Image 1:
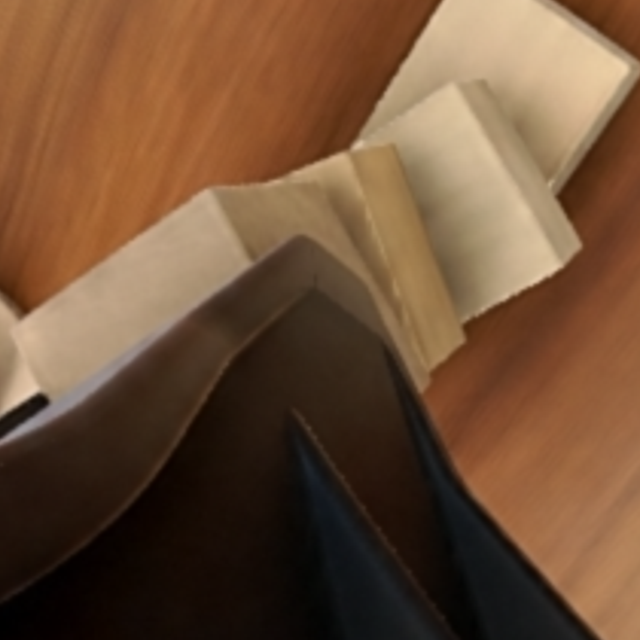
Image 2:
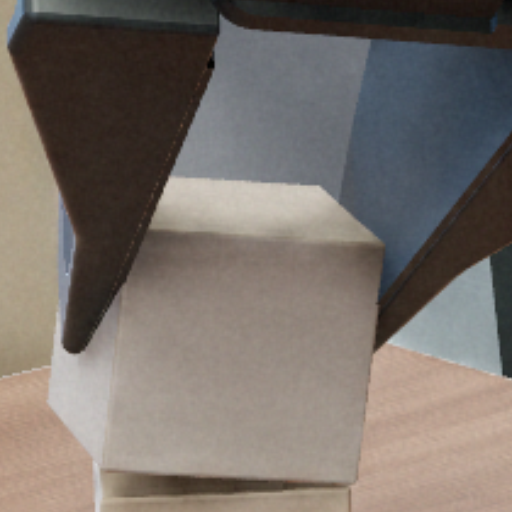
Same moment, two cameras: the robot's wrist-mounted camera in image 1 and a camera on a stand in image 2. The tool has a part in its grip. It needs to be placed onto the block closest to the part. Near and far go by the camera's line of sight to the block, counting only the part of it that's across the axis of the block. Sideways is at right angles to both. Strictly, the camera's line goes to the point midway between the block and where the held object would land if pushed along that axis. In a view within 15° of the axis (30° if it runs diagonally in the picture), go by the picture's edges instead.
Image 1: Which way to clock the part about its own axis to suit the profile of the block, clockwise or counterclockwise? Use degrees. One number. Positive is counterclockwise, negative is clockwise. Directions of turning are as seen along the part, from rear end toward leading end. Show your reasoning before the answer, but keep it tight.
Across its leading end, its midline runs from [223, 238] to [335, 433]
Matched to the block, that would run from [241, 229] to [316, 440]
So it's rolled about 11° counterclockwise
Answer: -11

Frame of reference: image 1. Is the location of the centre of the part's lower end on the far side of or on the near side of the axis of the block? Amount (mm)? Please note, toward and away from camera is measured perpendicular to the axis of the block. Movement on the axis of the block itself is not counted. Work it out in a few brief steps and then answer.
Image 1: leading end at [278, 336], block at [292, 295]
Image 2: leading end at [199, 445], block at [218, 456]
Let g be the gap along the axis, d the offset away from image 1's camera, and s the offset downward in image 1
s ≈ 3.9 mm
In image 1 it looks 3.8 mm out along the axis: 0.55 g + 0.84 d - 0.03 s = 3.8
In image 2 it looks 1.3 mm out along the axis: 0.96 g - 0.05 d - 0.28 s = 1.3
Solving: g = 2.6 mm, d = 2.9 mm
Answer: 2.9 mm to the far side

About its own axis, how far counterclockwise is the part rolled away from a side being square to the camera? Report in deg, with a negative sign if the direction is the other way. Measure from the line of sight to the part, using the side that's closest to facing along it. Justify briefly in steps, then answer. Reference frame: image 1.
Across its leading end, its midline runs from [223, 238] to [335, 433]
Square to the camera, that would run from [228, 235] to [329, 436]
So it's rolled about 3° counterclockwise
Answer: 3

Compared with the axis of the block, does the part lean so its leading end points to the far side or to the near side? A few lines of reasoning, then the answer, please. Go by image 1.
Leading end at [278, 336]
10 mm back along its center line: [245, 352]
If it were straight, that would be at [235, 358]
The difference has a component of 10.8 px to the near side
At about 6.71 px/mm, that's 10.8 / 6.71 = 1.6 mm
Its rear end leans asin(1.6 / 10) = 9° that way, so its leading end points to the far side
Answer: far side

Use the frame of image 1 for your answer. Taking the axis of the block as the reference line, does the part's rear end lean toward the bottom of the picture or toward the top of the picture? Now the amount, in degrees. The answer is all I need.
1° up

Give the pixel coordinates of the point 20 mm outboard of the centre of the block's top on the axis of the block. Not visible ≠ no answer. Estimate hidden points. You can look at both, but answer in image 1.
[201, 336]

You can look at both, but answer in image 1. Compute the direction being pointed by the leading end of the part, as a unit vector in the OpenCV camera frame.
[0.30, -0.04, 0.95]

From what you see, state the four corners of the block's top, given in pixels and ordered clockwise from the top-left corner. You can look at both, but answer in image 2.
[90, 426], [334, 414], [352, 487], [98, 499]

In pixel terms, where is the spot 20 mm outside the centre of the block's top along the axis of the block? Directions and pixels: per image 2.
[212, 289]

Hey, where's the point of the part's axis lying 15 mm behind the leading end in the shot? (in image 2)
[215, 319]

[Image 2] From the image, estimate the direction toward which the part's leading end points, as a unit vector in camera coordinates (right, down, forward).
[-0.11, 0.96, 0.25]

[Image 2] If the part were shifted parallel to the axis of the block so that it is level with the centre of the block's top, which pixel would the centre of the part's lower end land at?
[200, 468]

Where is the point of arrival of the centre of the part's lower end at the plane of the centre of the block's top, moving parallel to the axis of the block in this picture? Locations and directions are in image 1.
[289, 330]

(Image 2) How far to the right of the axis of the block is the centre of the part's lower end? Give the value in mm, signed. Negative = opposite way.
-2.2

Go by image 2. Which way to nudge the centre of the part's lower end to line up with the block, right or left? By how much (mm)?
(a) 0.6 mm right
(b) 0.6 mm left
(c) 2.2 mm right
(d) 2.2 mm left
c
